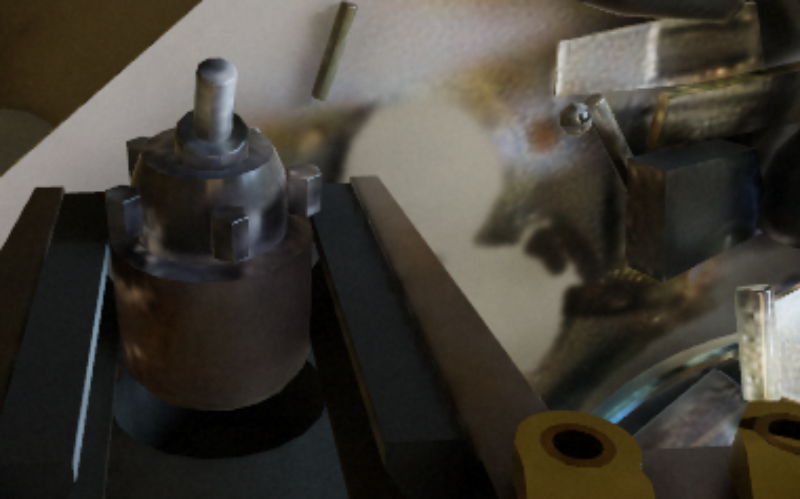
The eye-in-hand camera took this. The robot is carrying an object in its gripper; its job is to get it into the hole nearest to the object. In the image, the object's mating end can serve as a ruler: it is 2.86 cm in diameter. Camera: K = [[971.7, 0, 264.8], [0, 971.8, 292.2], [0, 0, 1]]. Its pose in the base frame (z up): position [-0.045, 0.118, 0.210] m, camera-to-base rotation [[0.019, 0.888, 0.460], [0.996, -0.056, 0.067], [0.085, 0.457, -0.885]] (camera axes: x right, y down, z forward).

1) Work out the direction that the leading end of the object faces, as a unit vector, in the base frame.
[0.99, 0.00, -0.11]
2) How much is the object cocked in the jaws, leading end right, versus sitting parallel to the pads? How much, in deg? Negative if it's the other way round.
1
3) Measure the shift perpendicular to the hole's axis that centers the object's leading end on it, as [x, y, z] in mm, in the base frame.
[0.0, 0.3, 0.1]
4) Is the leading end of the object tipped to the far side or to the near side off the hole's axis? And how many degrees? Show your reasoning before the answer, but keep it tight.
Leading end at [216, 356]
30 mm back along its center line: [209, 184]
If it were straight, that would be at [207, 174]
The difference has a component of 8.4 px to the near side
At about 2.54 px/mm, that's 8.4 / 2.54 = 3.3 mm
Its back end leans asin(3.3 / 30) = 6° that way, so its leading end points to the far side
Final answer: Far side, 6 deg
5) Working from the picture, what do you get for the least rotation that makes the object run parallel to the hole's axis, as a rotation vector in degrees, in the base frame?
[0, -6, 0]
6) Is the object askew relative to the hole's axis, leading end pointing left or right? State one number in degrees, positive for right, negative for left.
0
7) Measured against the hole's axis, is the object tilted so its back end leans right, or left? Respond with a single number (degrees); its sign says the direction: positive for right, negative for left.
0
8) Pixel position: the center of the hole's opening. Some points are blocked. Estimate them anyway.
[219, 393]
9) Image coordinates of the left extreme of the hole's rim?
[110, 399]
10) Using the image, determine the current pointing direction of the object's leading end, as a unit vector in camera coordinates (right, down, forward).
[0.01, 0.83, 0.55]
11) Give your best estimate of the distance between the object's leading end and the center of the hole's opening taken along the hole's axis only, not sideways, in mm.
6.8 mm
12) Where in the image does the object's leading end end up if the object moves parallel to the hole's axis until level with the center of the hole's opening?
[218, 393]
